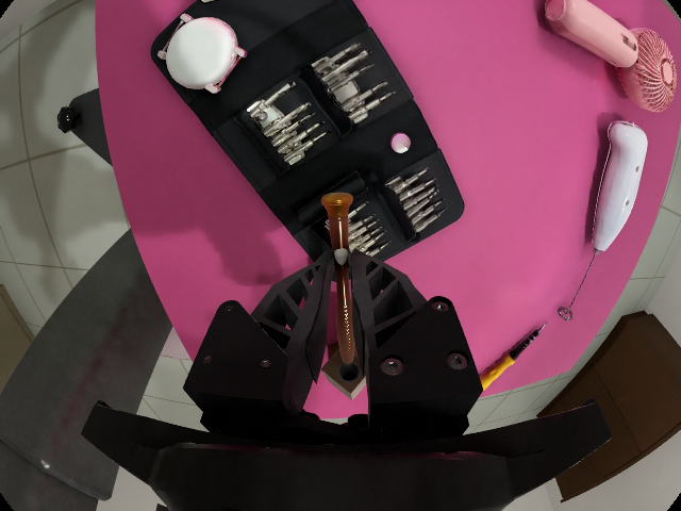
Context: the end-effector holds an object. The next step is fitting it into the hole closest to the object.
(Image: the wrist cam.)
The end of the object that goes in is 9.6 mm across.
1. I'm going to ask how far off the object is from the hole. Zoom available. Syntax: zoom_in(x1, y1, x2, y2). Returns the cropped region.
zoom_in(290, 300, 400, 410)
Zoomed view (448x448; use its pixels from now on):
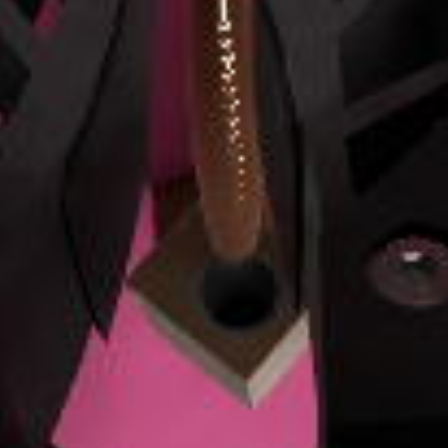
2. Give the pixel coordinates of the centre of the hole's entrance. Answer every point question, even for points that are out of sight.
(239, 291)
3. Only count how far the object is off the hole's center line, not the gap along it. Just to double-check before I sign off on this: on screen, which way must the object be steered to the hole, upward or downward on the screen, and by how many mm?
Downward, 4.7 mm
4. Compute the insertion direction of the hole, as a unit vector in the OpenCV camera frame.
[0.05, 0.55, 0.83]
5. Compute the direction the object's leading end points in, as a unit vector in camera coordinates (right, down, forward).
[0.07, 0.92, 0.39]
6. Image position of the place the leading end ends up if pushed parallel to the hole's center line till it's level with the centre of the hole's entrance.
(236, 261)
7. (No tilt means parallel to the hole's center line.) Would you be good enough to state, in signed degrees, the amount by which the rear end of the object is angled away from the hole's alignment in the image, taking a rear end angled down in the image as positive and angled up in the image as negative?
-34°
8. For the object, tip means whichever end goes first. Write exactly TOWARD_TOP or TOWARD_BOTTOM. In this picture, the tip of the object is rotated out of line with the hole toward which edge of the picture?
TOWARD_BOTTOM
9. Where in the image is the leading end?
(235, 248)
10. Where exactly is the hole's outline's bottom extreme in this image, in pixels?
(239, 328)
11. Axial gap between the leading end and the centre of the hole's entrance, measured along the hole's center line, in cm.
Hard to tell when looking along the axis: probably 0.00 to 1.80 cm. A side view would help.
